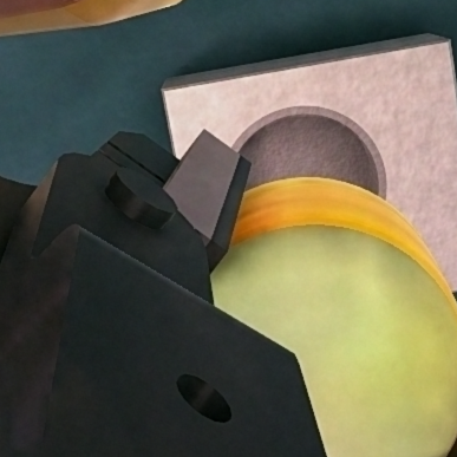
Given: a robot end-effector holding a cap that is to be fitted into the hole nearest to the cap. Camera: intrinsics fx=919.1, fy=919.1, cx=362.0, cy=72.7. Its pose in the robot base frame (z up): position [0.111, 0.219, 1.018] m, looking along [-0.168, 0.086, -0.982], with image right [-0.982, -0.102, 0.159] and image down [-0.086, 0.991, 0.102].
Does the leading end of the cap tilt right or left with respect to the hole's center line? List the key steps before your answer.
Leading end at (306, 311)
20 mm back along its center line: (312, 382)
If it were straight, that would be at (326, 385)
The difference has a component of 14.7 px left
At about 10.39 px/mm, that's 14.7 / 10.39 = 1.4 mm
Its rear end leans asin(1.4 / 20) = 4° that way, so its leading end points right
=> Right
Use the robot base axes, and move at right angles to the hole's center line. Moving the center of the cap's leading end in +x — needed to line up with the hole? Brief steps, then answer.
Move right ≈ 9.7 mm, along [-0.99, -0.10, 0.00]
Move down in the image ≈ 9.6 mm, along [-0.10, 0.99, 0.00]
x: 9.7 × -0.99 + 9.6 × -0.1 = -10.6 mm
=> No
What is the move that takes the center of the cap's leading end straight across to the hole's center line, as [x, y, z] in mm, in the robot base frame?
[-10.7, 8.5, 0.0]
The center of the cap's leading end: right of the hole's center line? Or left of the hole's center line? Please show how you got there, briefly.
Leading end at (306, 311), hole at (304, 189)
Gap along the axis ≈ 103.3 mm
Pushed straight in, it lands at (261, 149)
Its miss has a component of 42.5 px left
Scale that way ≈ 4.37 px/mm
Offset = 42.5 / 4.37 = 9.7 mm
=> Left
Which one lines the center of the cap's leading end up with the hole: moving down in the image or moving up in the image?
Down
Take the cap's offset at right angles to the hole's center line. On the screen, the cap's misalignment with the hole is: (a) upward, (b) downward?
(a) upward
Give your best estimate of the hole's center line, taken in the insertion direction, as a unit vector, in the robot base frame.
[0.00, 0.00, -1.00]
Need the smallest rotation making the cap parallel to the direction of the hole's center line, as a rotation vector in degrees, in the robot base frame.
[-1, -4, 0]
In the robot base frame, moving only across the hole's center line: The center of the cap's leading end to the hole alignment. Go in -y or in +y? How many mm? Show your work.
Move right ≈ 9.7 mm, along [-0.99, -0.10, 0.00]
Move down in the image ≈ 9.6 mm, along [-0.10, 0.99, 0.00]
y: 9.7 × -0.1 + 9.6 × 0.99 = 8.5 mm
=> +y, 8.5 mm
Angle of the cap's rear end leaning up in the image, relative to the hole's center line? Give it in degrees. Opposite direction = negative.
1
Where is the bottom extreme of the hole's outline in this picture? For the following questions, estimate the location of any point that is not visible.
(304, 263)
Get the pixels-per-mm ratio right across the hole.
4.3
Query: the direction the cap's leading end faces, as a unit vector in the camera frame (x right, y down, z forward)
[-0.09, -0.08, 0.99]
